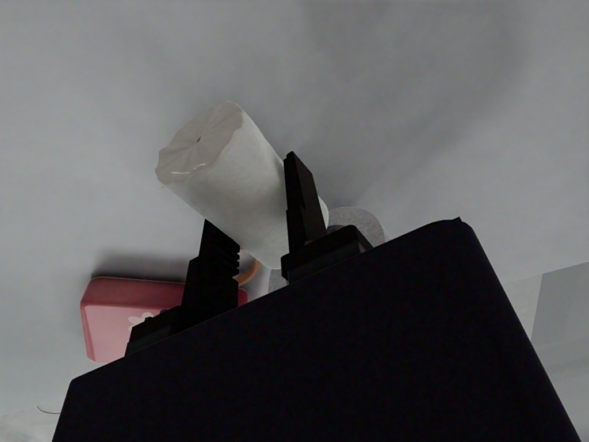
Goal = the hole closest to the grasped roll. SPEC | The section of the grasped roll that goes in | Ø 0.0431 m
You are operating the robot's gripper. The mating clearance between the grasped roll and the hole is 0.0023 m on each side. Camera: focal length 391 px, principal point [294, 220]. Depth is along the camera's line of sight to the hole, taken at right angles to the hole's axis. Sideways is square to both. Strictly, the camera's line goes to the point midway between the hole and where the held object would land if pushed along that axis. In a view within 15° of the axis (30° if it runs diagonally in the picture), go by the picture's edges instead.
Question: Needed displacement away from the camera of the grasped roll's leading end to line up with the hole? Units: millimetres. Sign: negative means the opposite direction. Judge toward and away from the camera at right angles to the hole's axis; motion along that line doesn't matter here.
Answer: 0

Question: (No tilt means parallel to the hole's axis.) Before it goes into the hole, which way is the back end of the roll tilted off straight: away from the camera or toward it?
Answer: The back end is tilted 5° toward the camera.

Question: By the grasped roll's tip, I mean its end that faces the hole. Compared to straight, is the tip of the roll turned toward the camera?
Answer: No

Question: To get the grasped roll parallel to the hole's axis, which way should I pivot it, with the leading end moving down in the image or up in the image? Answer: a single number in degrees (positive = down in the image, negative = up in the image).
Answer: 0
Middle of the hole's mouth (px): [321, 260]
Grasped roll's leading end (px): [291, 231]
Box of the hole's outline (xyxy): [285, 224, 360, 300]
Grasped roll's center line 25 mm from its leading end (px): [261, 202]
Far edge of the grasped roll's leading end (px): [273, 213]
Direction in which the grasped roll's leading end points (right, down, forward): [0.55, 0.55, 0.63]

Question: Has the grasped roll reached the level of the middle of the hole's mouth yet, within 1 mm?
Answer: No
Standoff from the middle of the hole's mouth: 27 mm
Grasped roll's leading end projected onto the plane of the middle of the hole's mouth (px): [321, 260]
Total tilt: 5 degrees
